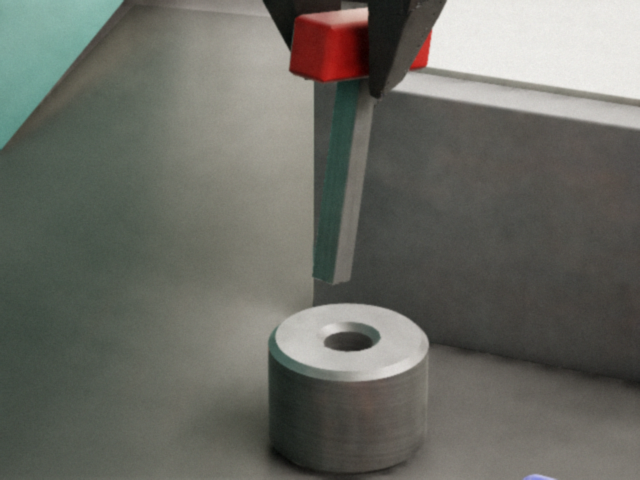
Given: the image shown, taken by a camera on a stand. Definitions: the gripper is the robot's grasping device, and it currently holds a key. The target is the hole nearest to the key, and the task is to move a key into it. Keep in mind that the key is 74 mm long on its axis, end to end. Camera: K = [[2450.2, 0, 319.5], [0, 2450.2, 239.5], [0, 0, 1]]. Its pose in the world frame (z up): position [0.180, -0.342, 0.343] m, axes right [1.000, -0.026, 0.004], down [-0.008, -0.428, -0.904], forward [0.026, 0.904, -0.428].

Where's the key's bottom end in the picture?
(330, 279)
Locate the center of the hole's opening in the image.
(348, 336)
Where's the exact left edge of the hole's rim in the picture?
(318, 336)
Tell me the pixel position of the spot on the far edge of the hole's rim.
(348, 322)
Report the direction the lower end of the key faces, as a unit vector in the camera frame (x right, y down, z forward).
[-0.13, 0.95, 0.28]
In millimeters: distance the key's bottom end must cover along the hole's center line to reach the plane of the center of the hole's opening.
15.7 mm
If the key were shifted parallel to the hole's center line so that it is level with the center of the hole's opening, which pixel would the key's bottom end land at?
(330, 330)
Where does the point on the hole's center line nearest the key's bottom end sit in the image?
(348, 285)
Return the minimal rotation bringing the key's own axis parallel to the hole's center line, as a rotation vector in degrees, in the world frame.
[9, -7, 0]
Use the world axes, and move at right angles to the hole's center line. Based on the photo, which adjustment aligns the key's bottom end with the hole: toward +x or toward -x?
+x
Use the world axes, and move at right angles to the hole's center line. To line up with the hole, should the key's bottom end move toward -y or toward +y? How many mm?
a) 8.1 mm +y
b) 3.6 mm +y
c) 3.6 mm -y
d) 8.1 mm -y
c
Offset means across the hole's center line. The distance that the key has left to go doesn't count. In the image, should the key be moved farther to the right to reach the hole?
Yes
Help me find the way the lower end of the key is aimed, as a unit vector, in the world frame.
[-0.13, -0.15, -0.98]
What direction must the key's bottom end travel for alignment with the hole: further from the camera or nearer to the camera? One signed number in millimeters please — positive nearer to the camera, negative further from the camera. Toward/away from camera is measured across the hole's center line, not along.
3.4
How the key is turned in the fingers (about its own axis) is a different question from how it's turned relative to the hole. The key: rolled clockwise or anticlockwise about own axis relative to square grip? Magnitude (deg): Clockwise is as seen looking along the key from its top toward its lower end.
clockwise, 7 deg
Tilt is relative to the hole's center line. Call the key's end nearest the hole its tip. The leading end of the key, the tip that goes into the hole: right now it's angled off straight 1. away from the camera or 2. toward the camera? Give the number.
2
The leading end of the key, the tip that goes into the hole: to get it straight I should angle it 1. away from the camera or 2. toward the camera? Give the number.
1
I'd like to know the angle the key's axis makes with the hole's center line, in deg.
11 deg
